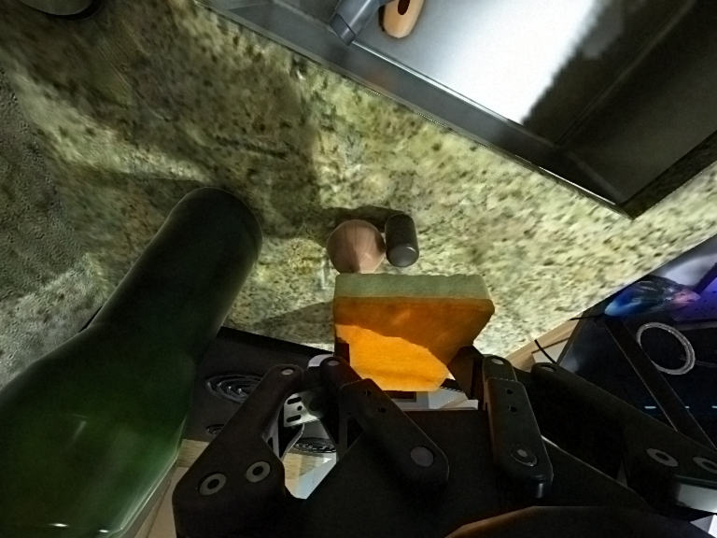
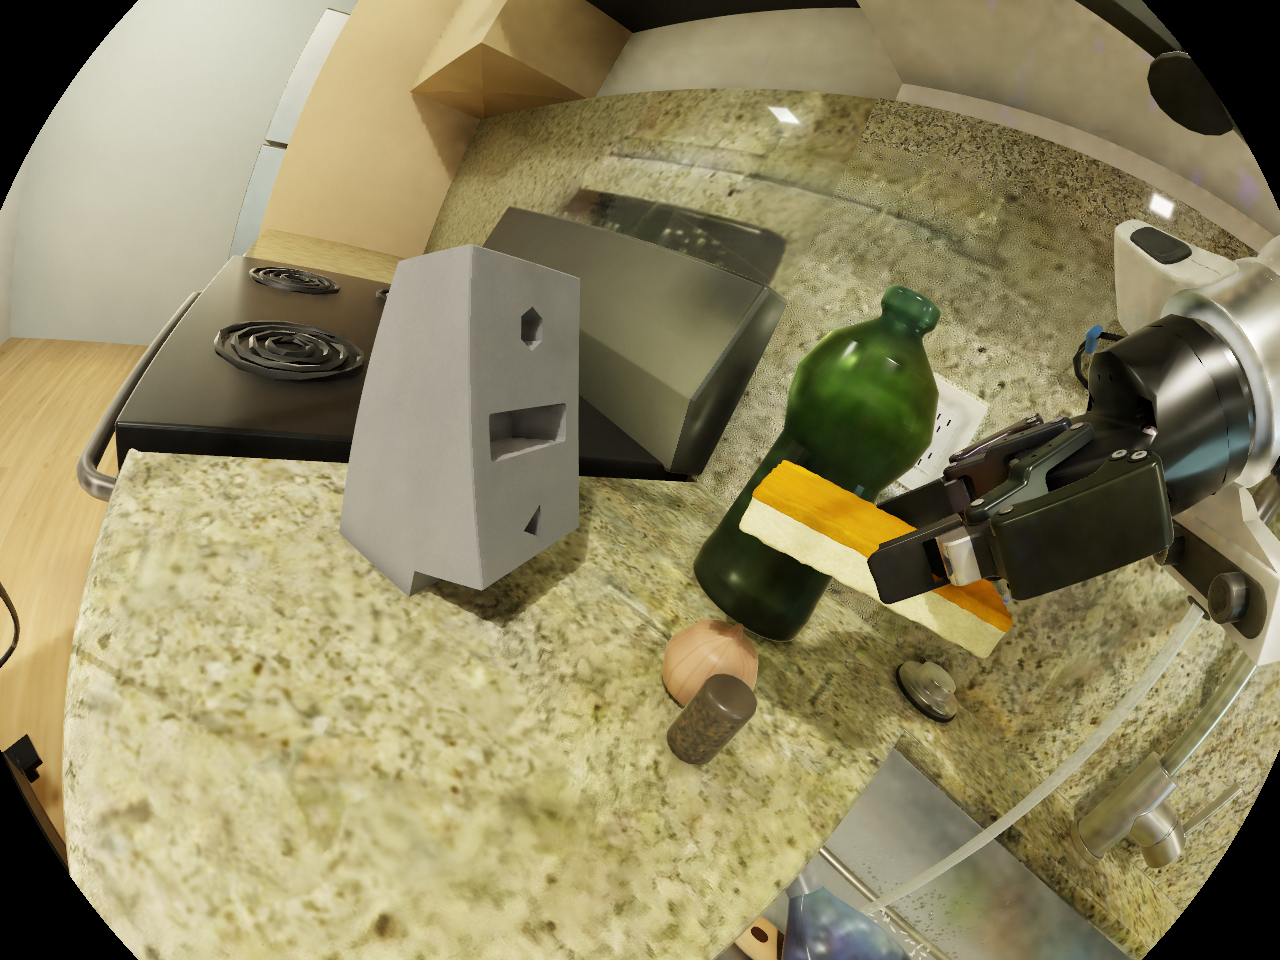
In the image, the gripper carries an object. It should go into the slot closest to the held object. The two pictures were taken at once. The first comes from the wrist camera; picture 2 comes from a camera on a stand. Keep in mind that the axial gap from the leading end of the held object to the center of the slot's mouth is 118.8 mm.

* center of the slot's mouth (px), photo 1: (383, 390)
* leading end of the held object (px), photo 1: (388, 378)
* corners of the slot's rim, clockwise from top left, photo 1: (352, 380), (415, 380), (417, 402), (352, 401)
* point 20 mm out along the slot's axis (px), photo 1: (383, 392)
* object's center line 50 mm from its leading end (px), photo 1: (396, 351)
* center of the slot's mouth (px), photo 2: (532, 429)
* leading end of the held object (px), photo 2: (762, 487)
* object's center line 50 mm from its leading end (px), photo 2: (864, 540)
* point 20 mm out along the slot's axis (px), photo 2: (565, 431)
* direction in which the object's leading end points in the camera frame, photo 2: [-0.83, -0.45, 0.32]
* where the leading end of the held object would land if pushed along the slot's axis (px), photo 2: (527, 463)
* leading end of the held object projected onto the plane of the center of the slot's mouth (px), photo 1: (388, 374)

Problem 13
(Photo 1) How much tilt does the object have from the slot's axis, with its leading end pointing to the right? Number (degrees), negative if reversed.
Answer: -6

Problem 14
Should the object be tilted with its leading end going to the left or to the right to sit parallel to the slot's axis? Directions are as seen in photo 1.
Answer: right

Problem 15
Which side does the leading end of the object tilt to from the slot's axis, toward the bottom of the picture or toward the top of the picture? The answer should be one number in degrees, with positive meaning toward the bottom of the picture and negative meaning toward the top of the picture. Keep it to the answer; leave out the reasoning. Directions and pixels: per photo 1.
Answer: 20

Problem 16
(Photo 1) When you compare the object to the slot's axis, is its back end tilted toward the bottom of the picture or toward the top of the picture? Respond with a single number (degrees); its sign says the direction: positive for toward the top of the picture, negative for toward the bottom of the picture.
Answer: 20

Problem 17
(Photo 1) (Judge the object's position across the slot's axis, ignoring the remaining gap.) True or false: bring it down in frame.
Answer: True

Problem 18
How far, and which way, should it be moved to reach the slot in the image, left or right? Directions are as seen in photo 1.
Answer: 5.6 mm left
